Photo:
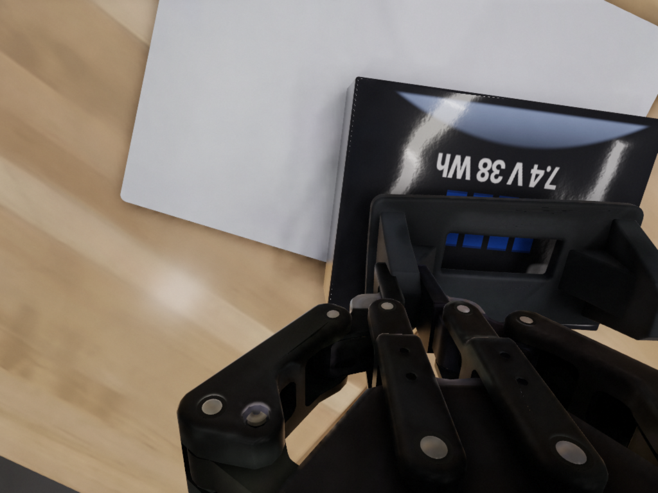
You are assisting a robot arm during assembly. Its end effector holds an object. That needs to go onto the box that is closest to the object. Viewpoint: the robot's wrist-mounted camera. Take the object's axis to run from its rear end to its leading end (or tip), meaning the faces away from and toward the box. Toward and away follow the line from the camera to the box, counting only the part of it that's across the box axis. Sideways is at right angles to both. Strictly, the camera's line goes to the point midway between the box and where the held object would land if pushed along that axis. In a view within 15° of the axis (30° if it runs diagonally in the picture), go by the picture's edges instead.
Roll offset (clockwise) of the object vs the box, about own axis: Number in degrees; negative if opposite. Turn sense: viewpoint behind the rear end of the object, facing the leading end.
-4.6

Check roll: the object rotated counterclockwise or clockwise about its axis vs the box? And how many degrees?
4.6 degrees counterclockwise

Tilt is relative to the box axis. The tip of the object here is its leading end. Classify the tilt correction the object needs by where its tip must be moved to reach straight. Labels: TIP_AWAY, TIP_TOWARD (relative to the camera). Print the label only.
TIP_TOWARD

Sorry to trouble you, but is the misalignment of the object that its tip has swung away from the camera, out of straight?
Yes
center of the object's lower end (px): [491, 257]
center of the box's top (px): [493, 219]
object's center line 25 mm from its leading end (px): [512, 278]
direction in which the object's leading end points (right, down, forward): [0.01, -0.37, 0.93]
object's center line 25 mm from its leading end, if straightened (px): [517, 273]
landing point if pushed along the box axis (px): [481, 251]
